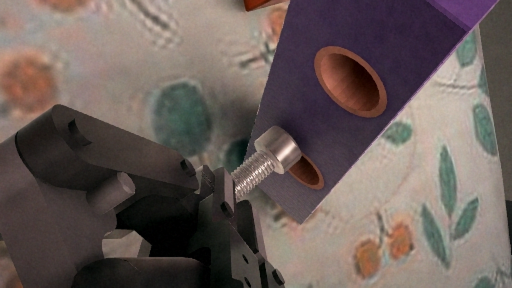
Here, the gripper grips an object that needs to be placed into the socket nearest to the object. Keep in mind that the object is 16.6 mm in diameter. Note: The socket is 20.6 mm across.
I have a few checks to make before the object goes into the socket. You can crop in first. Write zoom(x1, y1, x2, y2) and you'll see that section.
zoom(220, 20, 410, 210)
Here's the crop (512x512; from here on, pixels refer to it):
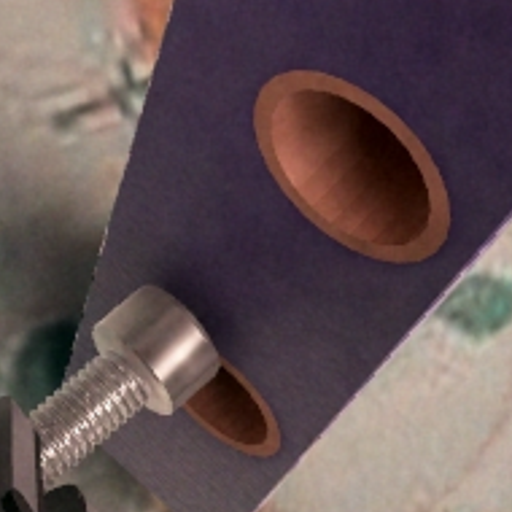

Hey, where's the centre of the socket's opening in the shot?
x=214, y=395

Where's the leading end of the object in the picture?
x=181, y=327

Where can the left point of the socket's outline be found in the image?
x=166, y=348

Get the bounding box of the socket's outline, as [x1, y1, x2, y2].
[163, 344, 267, 445]

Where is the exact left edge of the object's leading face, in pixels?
x=143, y=284

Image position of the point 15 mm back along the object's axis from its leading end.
x=105, y=393

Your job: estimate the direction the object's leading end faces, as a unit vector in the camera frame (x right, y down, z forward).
[0.74, -0.62, 0.27]

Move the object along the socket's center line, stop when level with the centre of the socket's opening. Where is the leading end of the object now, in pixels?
x=188, y=321

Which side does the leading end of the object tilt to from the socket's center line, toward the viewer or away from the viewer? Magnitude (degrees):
toward, 6°

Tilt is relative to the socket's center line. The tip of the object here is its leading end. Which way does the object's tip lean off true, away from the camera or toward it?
Toward

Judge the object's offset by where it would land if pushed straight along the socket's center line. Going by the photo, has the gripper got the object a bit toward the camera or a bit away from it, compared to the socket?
A bit toward the camera, 13.0 mm.

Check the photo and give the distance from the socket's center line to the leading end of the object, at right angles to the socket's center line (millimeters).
16.8 mm
